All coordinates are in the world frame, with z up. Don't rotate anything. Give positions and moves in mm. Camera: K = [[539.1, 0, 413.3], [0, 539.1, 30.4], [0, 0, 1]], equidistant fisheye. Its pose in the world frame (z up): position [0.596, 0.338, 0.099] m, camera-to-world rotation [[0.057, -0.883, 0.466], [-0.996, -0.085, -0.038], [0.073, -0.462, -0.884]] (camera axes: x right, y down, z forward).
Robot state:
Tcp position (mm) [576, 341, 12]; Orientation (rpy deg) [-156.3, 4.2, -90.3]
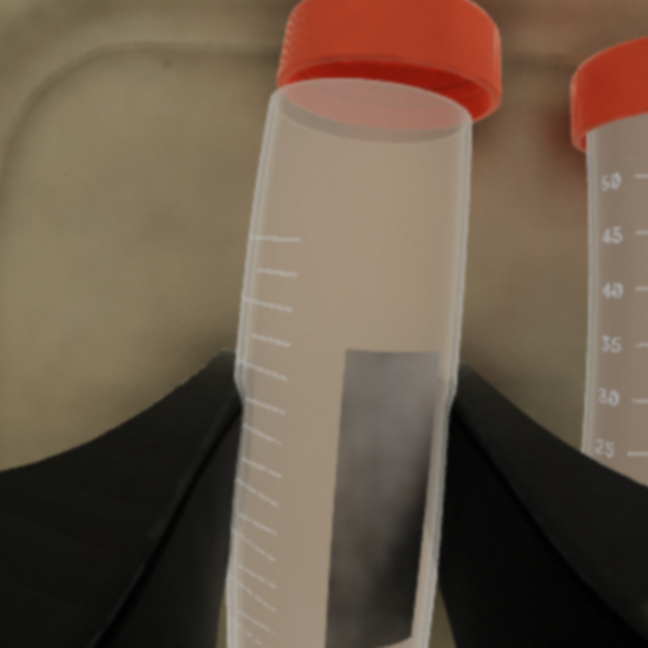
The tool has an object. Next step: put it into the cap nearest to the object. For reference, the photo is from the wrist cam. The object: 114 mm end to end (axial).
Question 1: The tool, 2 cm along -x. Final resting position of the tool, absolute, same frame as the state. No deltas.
[556, 341, 12]
